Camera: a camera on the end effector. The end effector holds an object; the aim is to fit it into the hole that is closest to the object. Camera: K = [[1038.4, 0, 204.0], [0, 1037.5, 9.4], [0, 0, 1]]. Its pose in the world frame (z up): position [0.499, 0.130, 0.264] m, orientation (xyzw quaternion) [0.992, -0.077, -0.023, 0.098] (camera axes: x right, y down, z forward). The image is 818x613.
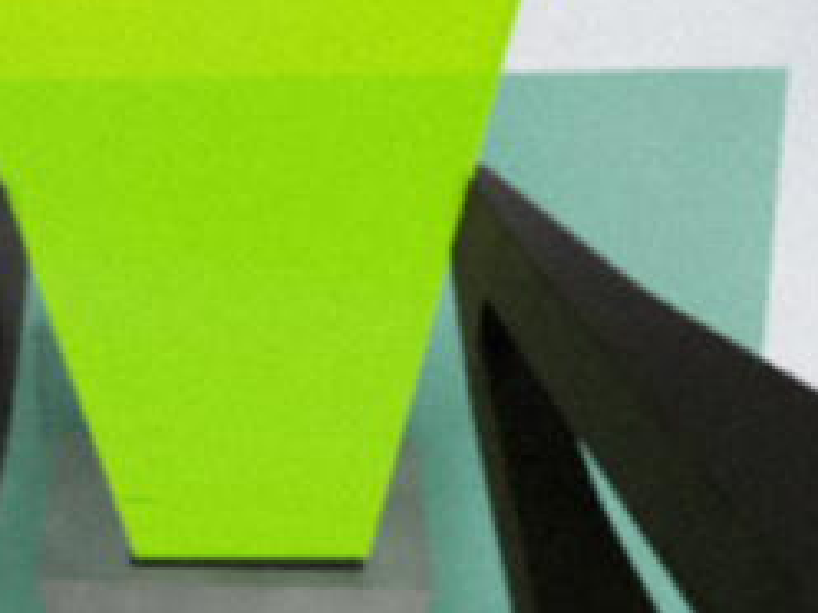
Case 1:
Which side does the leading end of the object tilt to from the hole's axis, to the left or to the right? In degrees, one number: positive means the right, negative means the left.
1

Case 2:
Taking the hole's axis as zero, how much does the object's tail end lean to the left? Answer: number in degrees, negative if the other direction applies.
1

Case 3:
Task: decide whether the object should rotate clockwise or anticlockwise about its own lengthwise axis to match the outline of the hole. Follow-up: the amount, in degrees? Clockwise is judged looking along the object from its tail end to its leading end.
1° clockwise

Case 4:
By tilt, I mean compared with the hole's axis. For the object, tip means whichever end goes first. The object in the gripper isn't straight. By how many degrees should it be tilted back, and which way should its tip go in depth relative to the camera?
6°, tip toward the camera

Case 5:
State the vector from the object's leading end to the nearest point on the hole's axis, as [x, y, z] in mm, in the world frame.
[-1.1, -0.1, 0.5]

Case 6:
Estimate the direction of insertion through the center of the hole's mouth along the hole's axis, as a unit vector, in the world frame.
[-0.12, -0.85, -0.51]

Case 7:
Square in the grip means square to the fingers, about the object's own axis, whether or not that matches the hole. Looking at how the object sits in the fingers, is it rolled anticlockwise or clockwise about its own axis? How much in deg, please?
0°

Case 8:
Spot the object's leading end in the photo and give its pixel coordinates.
(251,551)

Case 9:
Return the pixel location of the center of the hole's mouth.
(246,560)

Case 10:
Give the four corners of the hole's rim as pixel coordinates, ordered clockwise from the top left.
(130,549), (362,554), (363,571), (129,566)

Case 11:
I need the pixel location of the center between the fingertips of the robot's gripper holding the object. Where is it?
(236,209)

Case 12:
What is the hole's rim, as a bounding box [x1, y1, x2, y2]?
[129, 549, 363, 571]

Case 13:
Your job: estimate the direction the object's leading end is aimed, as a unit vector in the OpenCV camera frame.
[0.05, 0.66, 0.75]

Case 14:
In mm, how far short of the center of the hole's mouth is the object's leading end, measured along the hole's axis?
3.4 mm

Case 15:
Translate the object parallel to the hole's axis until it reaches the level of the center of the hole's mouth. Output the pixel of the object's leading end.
(251,557)

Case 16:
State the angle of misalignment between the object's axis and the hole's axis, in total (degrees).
7
